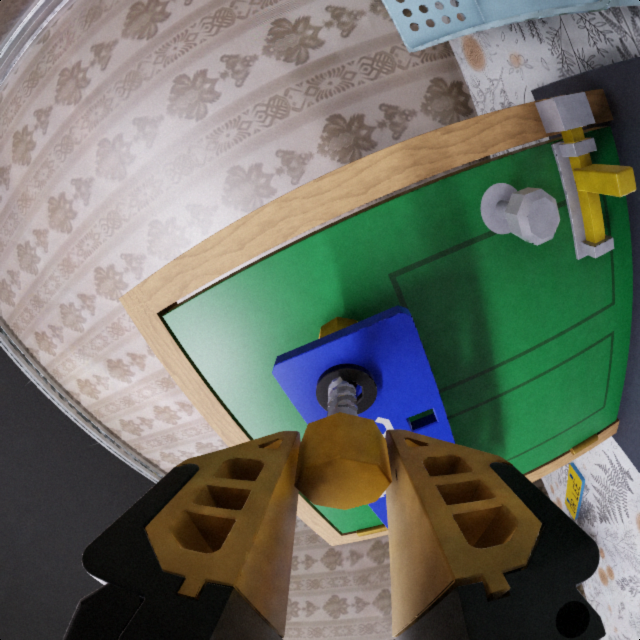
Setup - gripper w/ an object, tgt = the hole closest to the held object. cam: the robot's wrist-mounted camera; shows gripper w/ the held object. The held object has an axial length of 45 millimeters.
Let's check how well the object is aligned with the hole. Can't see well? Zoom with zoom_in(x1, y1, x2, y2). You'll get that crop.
zoom_in(270, 320, 430, 480)
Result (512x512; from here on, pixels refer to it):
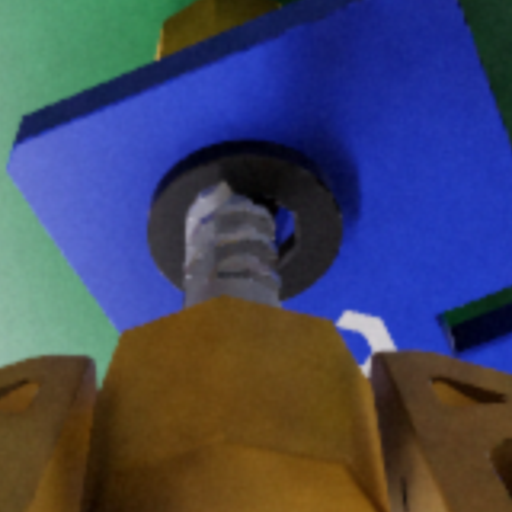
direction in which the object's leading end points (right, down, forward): [0.05, -0.42, 0.91]
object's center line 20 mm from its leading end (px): (232, 331)
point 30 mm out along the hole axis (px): (253, 423)
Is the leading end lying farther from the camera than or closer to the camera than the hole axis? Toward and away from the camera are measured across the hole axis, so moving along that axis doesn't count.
closer
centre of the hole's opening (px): (245, 237)
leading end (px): (230, 212)
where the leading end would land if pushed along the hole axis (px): (230, 199)
